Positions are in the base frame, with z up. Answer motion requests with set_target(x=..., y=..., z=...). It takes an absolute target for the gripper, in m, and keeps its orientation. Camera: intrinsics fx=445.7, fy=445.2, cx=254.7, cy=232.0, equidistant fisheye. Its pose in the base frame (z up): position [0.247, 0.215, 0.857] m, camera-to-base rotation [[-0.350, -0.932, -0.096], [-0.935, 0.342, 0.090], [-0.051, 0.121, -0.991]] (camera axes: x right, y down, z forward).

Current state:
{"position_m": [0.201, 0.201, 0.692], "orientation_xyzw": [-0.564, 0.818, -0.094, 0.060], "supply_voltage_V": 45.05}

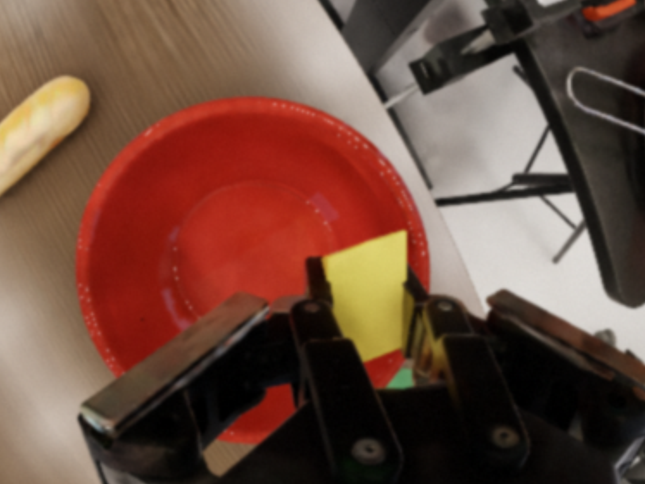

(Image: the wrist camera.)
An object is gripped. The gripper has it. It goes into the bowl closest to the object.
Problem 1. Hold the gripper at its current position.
set_target(x=0.201, y=0.201, z=0.692)
